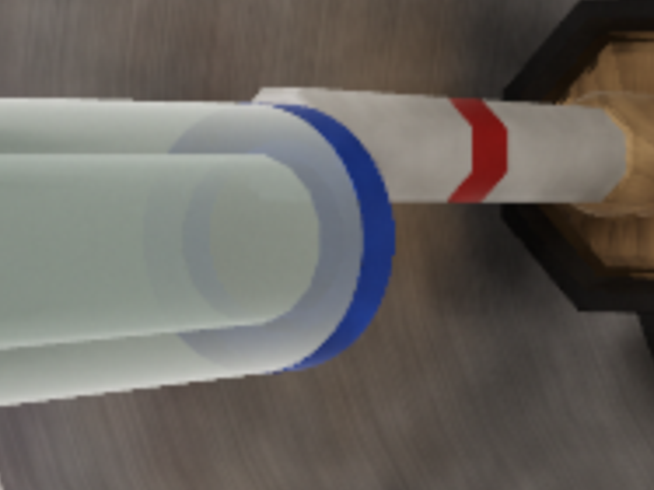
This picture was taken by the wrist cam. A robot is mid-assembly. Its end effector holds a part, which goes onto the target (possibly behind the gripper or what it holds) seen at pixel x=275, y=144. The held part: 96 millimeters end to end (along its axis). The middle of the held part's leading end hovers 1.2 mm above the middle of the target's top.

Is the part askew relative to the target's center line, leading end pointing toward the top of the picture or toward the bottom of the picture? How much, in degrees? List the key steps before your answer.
Leading end at [283, 236]
30 mm back along its center line: [102, 245]
If it were straight, that would be at [99, 239]
The difference has a component of 5.9 px toward the bottom of the picture
At about 10.52 px/mm, that's 5.9 / 10.52 = 0.6 mm
Its tail end leans asin(0.6 / 30) = 1° that way, so its leading end points toward the top of the picture
Answer: up, 1°
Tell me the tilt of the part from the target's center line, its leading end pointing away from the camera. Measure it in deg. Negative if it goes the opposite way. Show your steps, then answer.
If it were straight, the part would be seen about 36° from end-on
It's seen about 35° from end-on
Its tail end leans 36 - 35 = 1° nearer to the camera, so its leading end points further from the camera
Answer: 1
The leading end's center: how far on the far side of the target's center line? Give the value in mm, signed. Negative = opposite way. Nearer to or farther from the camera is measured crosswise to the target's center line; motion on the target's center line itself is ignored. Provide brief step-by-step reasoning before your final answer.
Leading end at [283, 236], target at [275, 144]
Gap along the axis ≈ 1.2 mm
Pushed straight on, it lands at [290, 236]
Its miss has a component of 16.1 px nearer to the camera
Scale that way ≈ 7.7 px/mm
Offset = 16.1 / 7.7 = 2.1 mm
Answer: -2.1
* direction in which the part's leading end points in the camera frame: [0.50, 0.02, 0.86]
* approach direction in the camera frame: [0.52, 0.04, 0.86]
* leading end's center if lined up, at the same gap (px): [268, 144]
